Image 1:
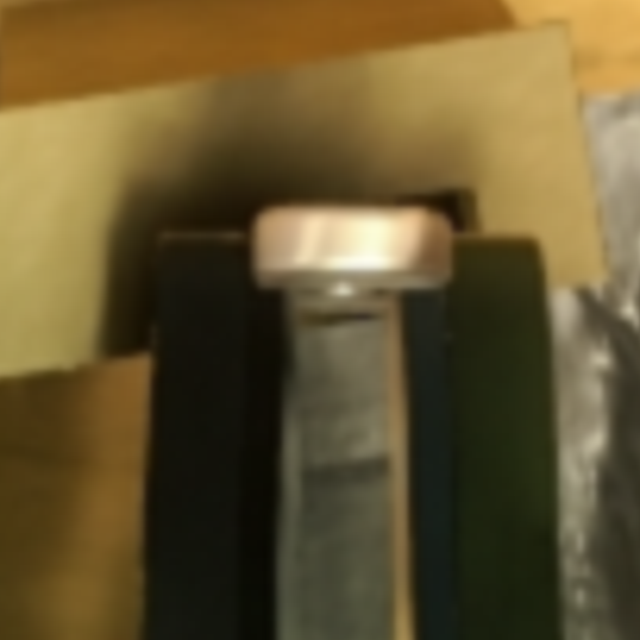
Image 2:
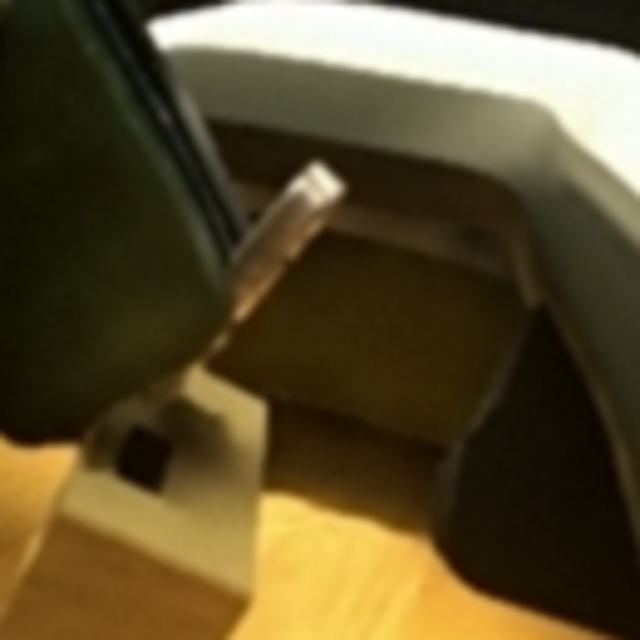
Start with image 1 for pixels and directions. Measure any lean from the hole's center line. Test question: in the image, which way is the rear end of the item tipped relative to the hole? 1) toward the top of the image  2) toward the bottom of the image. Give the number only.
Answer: 1
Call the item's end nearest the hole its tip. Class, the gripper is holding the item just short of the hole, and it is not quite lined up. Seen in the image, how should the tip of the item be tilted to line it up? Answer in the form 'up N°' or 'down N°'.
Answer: up 10.3°
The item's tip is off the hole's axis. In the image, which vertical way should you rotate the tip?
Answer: Up
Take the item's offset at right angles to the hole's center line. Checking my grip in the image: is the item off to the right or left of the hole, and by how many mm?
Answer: Left, 3.0 mm
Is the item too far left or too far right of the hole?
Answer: left
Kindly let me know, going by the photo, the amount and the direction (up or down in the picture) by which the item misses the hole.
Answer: Down, 2.6 mm
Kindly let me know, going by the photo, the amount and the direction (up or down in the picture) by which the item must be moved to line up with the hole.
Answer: Up, 2.6 mm
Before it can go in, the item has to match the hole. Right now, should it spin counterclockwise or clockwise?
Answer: counterclockwise
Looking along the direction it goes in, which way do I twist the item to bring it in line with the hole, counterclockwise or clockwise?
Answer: Twist it 10.1° counterclockwise.
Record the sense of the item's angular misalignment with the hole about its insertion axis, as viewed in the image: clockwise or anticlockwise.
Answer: clockwise
